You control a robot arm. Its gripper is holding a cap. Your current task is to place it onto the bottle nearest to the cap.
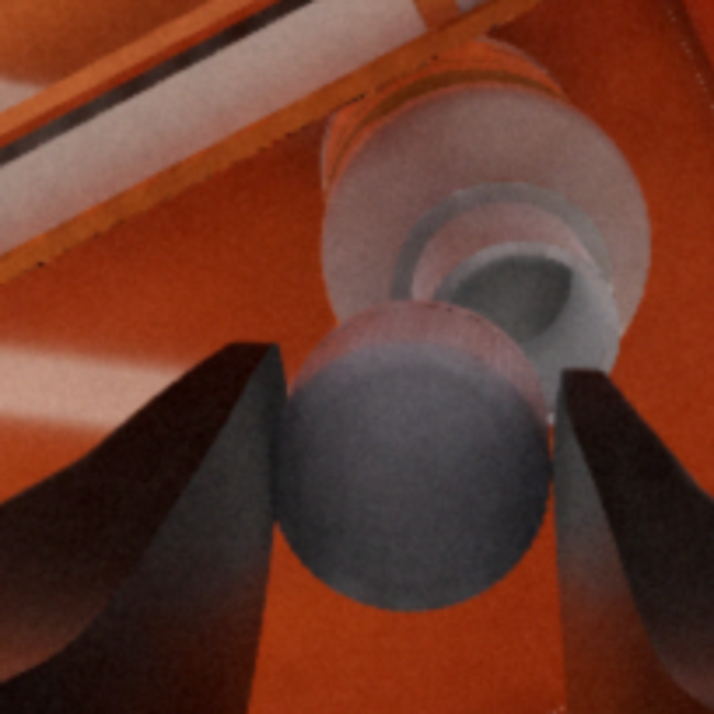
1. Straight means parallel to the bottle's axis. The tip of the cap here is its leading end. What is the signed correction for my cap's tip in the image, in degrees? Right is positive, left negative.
-4°

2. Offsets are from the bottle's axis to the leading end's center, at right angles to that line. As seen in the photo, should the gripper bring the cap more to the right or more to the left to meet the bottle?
It should bring it more to the right.

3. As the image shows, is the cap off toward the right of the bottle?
No

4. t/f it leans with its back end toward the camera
true

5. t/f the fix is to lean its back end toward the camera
false

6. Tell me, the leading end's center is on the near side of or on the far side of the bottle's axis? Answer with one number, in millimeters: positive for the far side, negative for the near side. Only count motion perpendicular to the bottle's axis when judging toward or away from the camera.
3.0

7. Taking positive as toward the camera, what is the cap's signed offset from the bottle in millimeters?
-3.0 mm

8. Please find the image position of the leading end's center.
(417, 427)

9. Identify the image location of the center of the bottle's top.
(521, 337)

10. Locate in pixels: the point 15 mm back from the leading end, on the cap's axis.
(411, 466)

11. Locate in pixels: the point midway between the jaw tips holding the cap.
(412, 334)

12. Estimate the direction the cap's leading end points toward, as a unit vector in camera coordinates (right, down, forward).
[-0.01, -0.19, 0.98]

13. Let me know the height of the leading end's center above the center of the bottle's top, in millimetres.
10.5

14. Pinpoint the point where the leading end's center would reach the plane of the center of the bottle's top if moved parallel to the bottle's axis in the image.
(412, 393)

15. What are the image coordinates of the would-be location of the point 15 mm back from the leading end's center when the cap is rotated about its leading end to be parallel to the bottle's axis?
(427, 483)
